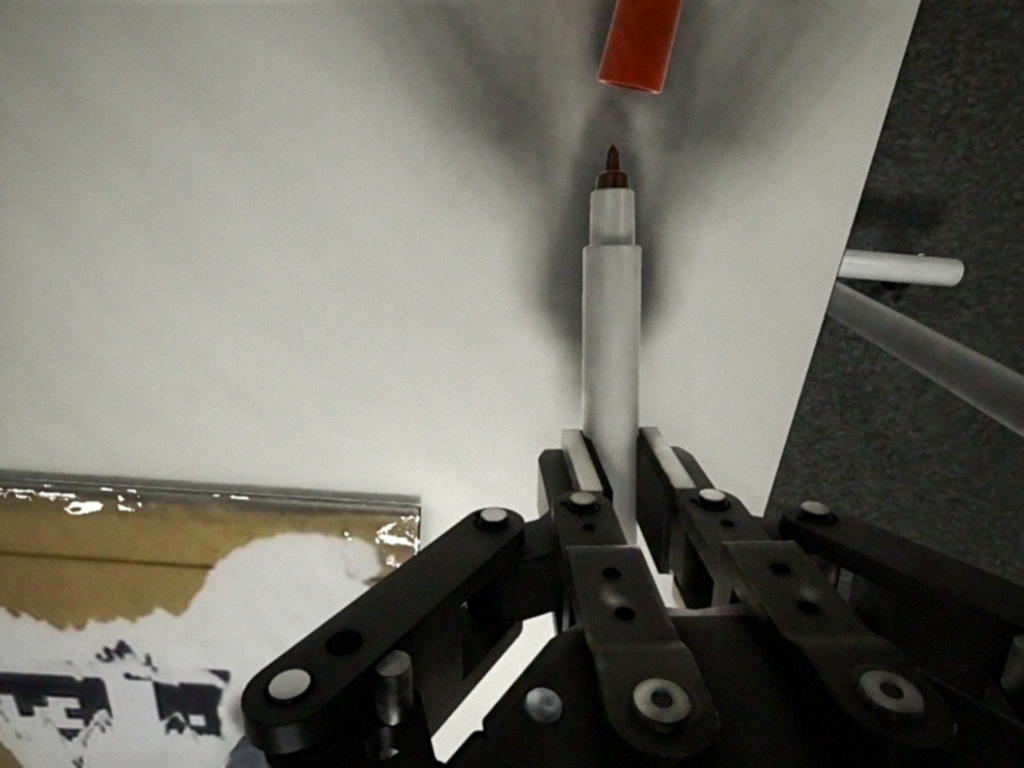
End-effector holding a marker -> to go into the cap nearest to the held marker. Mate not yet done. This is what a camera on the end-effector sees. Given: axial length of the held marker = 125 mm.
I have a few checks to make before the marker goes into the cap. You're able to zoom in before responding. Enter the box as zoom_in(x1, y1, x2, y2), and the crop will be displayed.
zoom_in(460, 0, 690, 230)
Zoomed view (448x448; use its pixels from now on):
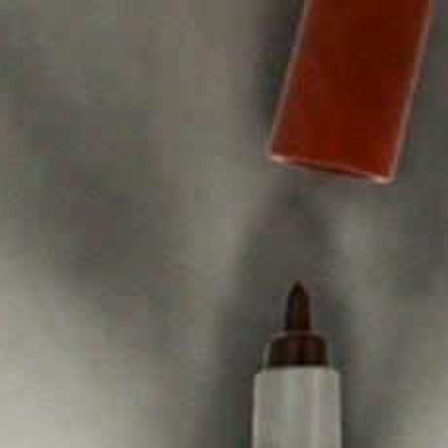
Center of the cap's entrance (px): x=328, y=169
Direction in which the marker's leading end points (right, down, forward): [-0.01, -0.99, -0.11]
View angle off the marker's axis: 75 degrees
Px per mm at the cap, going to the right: 7.8

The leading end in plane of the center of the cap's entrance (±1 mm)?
No
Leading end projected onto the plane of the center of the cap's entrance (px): x=325, y=167
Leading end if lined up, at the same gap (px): x=301, y=279
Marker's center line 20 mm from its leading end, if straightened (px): x=260, y=432

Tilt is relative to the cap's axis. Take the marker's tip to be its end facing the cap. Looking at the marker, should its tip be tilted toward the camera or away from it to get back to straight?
toward

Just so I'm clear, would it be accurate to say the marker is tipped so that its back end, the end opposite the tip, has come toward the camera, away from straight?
Yes

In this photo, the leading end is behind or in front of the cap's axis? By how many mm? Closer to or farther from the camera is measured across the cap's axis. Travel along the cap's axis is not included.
Unclear from this view: somewhere between 6.0 mm in front and 9.0 mm behind. A closer look or another angle would help.
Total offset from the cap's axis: 2.8 mm
